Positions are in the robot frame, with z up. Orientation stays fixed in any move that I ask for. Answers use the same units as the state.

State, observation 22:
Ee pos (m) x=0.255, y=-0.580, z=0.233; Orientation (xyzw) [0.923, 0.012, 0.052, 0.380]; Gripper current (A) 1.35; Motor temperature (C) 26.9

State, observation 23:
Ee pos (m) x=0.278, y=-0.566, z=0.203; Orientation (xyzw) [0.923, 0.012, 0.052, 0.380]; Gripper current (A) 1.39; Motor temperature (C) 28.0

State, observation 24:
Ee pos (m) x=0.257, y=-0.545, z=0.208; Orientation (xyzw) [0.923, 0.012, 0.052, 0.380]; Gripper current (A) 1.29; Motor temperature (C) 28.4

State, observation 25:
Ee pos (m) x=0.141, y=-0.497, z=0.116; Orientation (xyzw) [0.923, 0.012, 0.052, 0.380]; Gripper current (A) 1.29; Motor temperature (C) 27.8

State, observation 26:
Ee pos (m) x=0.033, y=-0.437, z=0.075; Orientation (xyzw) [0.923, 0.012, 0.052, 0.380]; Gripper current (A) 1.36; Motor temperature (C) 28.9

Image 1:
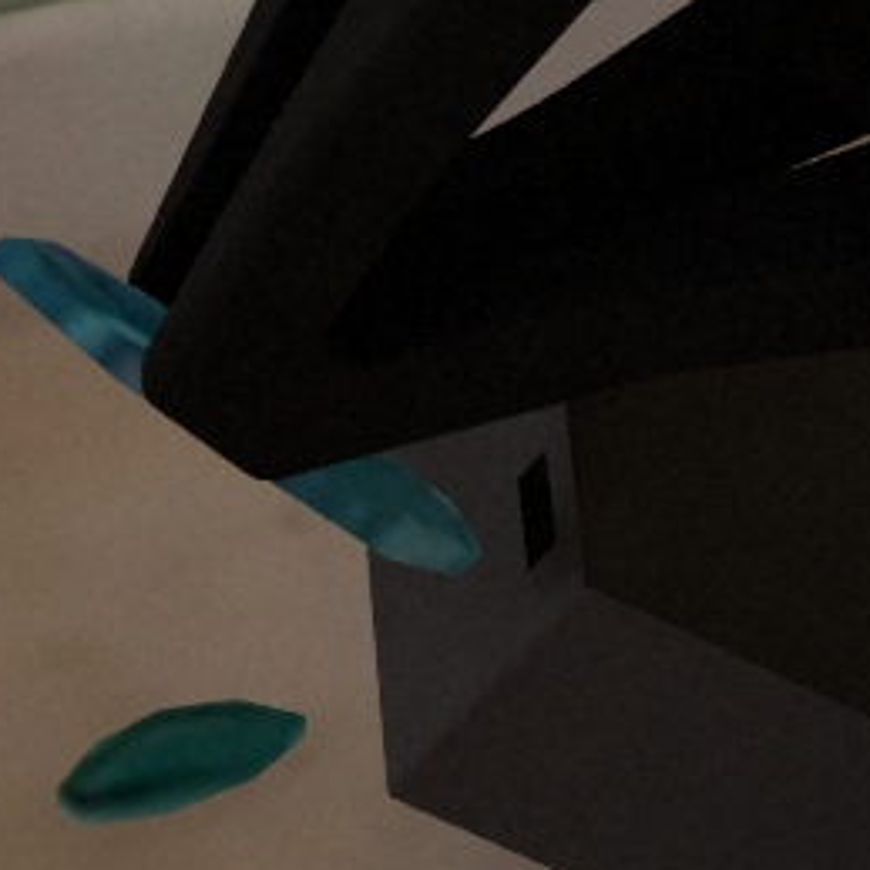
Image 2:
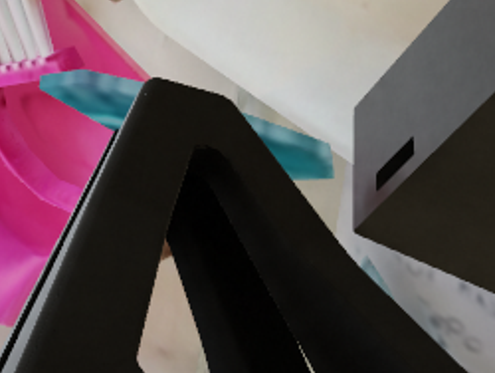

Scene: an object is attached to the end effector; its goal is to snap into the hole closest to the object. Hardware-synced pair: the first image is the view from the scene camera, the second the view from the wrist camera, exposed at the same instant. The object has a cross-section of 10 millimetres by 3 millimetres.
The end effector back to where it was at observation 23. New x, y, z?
x=0.278, y=-0.566, z=0.203
